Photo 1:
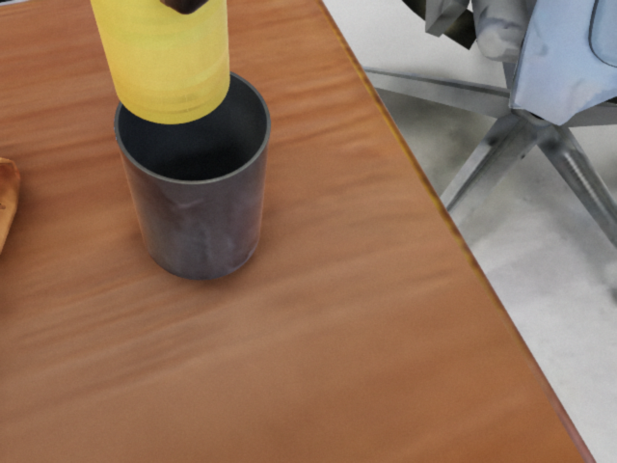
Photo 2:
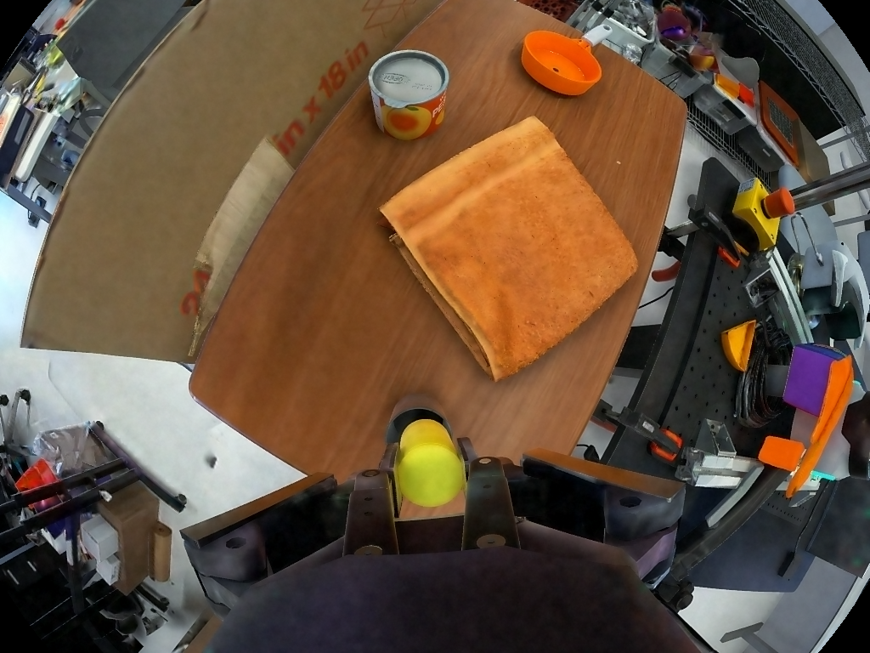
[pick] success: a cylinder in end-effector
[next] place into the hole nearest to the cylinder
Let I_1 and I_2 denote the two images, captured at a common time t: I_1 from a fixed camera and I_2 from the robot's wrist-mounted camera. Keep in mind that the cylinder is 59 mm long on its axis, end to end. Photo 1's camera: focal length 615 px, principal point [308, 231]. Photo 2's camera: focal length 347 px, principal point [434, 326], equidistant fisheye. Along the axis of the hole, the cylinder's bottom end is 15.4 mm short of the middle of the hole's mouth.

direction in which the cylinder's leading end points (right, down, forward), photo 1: [-0.08, 0.48, 0.87]
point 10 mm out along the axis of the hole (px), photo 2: [419, 444]
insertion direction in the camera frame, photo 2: [-0.05, 0.04, 1.00]
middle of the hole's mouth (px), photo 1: [193, 120]

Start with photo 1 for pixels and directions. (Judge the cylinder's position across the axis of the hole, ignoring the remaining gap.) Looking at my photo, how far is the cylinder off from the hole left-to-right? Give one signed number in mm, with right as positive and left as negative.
-4 mm

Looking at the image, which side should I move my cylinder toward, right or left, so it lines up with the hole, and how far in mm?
Right, 4 mm
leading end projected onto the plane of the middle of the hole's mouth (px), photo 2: [424, 435]
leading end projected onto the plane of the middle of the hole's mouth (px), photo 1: [177, 118]
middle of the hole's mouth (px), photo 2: [419, 440]

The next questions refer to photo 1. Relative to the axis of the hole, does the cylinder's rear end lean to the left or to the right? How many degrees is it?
left, 2 deg
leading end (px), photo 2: [425, 442]
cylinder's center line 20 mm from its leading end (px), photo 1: [163, 20]
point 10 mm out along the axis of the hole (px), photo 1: [191, 96]
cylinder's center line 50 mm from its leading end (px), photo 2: [429, 470]
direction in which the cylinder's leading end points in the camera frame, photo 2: [-0.07, 0.07, 1.00]

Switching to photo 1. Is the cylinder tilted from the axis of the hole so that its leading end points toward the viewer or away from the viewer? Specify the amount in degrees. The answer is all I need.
away, 1 deg

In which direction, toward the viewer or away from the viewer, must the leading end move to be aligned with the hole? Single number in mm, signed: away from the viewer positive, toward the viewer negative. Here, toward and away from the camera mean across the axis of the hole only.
-1

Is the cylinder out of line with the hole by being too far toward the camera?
No
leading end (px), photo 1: [173, 80]

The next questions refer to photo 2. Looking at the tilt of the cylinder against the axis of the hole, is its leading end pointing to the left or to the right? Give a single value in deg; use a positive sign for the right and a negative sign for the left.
-1
